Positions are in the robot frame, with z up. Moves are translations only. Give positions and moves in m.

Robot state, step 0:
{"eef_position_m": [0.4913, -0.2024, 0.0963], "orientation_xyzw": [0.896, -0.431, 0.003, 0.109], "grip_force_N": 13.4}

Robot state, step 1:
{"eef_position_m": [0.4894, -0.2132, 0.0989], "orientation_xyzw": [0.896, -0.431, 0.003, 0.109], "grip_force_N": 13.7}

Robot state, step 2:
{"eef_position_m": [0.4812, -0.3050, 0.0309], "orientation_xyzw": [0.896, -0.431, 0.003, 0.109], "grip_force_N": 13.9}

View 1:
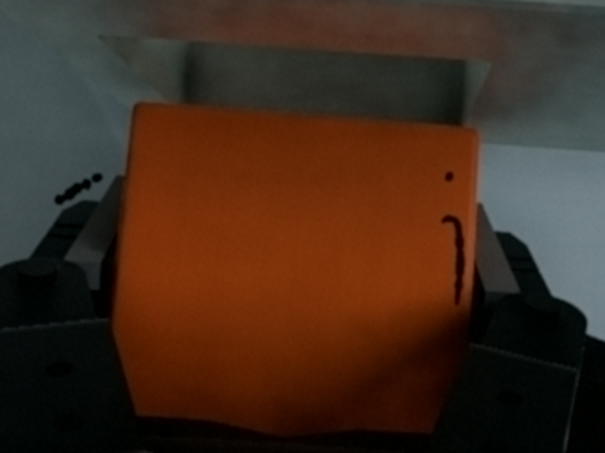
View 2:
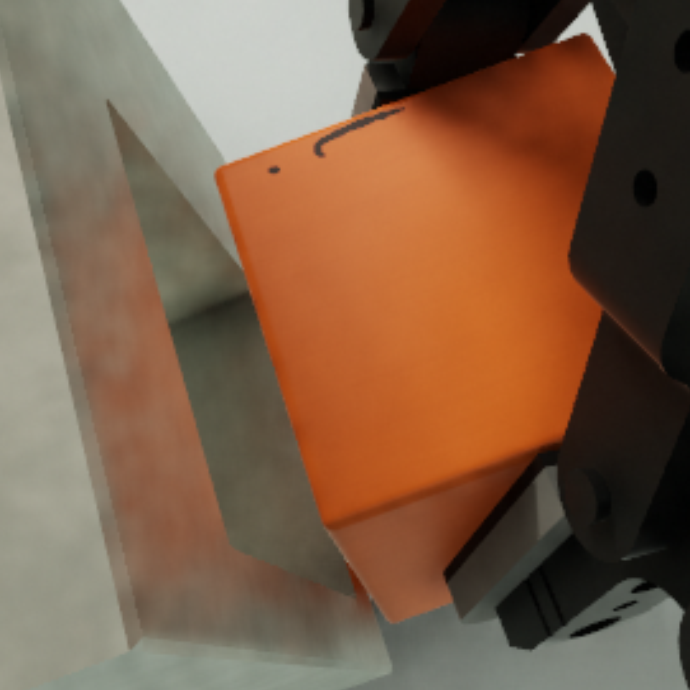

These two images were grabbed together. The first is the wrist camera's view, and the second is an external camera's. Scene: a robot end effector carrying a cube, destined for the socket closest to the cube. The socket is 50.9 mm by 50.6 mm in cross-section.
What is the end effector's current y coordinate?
-0.3050
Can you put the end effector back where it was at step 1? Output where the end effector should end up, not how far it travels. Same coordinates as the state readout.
[0.4894, -0.2132, 0.0989]
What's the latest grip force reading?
13.9 N
